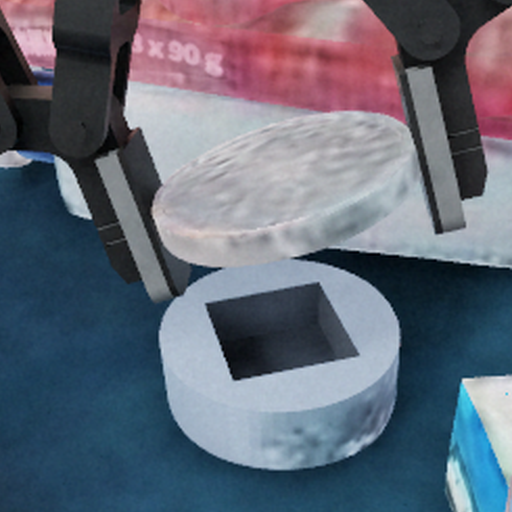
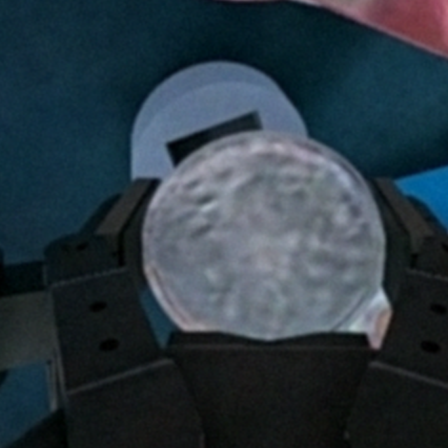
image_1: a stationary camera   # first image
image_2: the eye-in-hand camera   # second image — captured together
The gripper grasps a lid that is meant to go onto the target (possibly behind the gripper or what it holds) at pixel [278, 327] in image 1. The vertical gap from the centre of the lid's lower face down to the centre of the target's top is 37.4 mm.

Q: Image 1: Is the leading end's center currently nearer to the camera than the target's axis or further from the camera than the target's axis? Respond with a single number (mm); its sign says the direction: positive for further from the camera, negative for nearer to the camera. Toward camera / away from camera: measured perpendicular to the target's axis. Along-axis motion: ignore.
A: 0.6

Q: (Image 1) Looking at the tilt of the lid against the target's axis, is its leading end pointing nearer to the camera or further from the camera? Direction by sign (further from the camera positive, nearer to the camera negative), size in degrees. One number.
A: -6

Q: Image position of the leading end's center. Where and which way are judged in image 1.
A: (286, 196)

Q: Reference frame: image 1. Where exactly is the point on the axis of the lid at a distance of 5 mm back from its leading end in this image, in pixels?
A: (280, 176)

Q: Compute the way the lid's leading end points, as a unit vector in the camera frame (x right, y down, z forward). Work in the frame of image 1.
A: [0.31, 0.86, 0.40]

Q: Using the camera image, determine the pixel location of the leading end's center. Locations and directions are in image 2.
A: (262, 240)

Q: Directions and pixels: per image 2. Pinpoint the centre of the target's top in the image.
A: (224, 165)

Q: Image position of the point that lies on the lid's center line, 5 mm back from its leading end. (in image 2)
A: (262, 252)

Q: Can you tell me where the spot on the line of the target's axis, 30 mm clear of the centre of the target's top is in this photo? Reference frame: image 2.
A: (245, 225)

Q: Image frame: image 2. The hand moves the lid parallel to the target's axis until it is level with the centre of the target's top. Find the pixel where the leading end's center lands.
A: (232, 163)

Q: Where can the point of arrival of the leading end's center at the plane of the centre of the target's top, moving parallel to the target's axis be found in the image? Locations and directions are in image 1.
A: (289, 325)
